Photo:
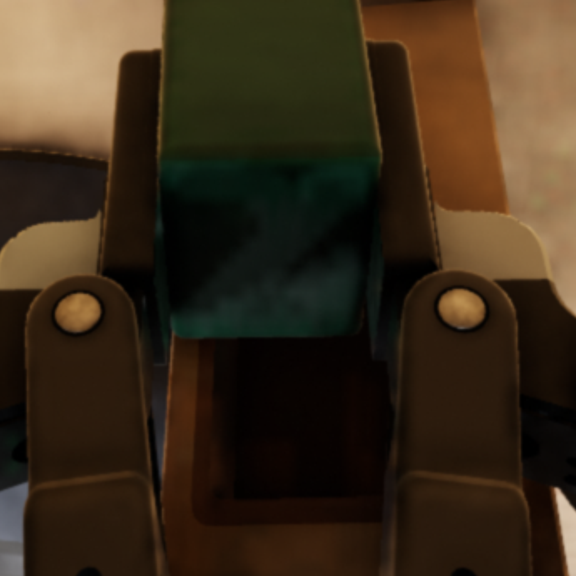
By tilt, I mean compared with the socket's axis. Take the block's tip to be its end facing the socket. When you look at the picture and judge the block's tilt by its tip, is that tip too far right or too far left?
The tip is too far left.
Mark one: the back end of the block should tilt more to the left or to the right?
left
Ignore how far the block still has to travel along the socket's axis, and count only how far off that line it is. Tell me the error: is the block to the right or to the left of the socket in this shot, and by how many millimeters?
To the left, 3.3 millimeters
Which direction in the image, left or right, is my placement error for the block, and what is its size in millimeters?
Left, 3.3 mm
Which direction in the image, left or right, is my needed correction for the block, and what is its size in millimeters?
Right, 3.3 mm
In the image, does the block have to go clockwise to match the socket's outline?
Yes.
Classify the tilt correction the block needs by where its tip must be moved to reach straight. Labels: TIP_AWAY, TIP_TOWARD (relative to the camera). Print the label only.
TIP_AWAY
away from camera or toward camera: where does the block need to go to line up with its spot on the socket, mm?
toward camera, 18.6 mm
